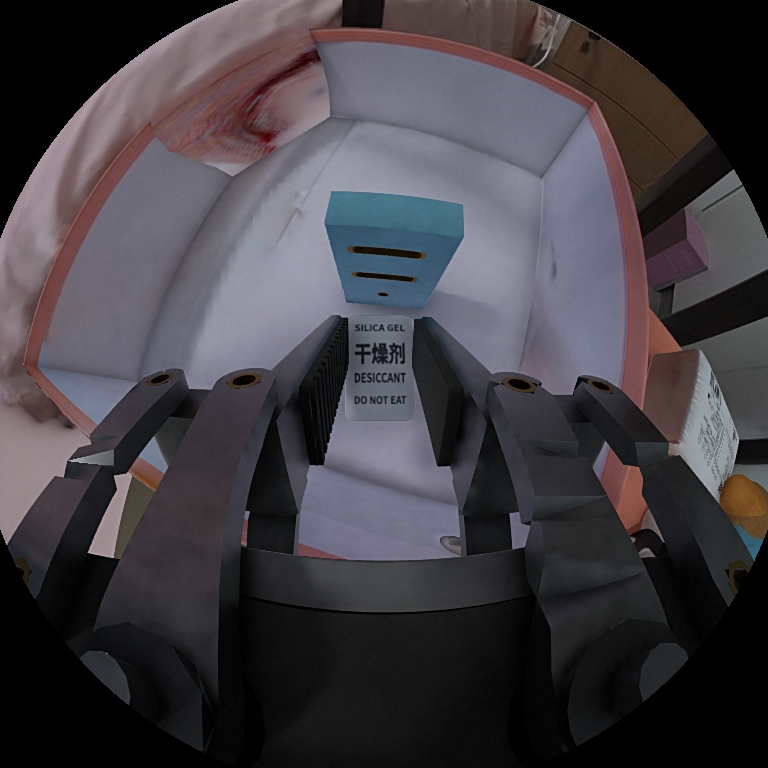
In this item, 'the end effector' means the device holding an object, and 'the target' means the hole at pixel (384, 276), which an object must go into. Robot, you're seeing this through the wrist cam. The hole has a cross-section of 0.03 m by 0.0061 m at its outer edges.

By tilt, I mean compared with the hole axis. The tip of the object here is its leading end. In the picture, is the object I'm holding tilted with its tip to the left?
Yes

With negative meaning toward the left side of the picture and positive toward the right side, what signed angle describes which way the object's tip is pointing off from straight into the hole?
-5°

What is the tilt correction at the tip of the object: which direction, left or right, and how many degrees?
Right, 5°

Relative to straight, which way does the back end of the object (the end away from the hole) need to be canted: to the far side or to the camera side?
Far side

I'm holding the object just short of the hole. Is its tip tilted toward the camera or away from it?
Away from the camera.

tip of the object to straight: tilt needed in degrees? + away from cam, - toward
-4°

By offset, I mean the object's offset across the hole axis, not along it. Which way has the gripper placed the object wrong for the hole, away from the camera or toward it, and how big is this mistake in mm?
Toward the camera, 16.8 mm.
